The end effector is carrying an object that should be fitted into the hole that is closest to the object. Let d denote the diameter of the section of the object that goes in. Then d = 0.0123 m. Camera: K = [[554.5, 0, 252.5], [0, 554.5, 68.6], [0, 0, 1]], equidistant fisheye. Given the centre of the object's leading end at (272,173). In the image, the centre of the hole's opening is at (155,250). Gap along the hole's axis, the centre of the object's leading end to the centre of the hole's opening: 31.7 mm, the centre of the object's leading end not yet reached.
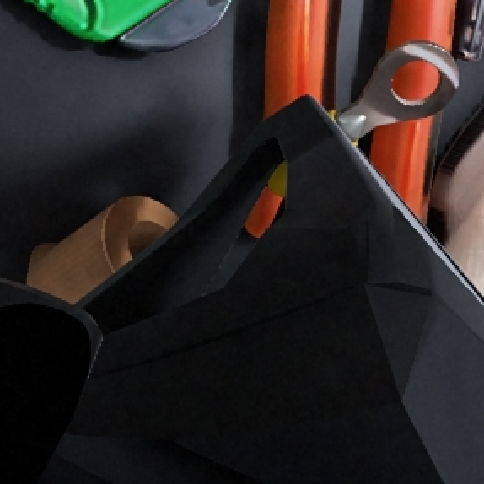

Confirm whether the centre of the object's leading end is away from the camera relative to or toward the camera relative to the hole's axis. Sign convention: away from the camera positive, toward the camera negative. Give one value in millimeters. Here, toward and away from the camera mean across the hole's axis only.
+9.9
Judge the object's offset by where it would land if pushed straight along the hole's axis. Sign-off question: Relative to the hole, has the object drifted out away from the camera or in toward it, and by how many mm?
Out away from the camera, 9.9 mm
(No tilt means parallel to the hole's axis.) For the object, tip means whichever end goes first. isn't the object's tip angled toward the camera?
yes
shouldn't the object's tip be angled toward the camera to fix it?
no
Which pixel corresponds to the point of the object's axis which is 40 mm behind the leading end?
(431,70)
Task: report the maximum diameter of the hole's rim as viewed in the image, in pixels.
67 px
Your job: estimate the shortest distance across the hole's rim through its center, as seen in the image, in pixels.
46 px
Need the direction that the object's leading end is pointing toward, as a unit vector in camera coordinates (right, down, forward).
[-0.75, 0.55, 0.37]
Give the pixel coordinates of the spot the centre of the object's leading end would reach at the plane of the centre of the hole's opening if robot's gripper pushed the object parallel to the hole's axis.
(177,233)
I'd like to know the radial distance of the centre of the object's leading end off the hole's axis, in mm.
9.9 mm
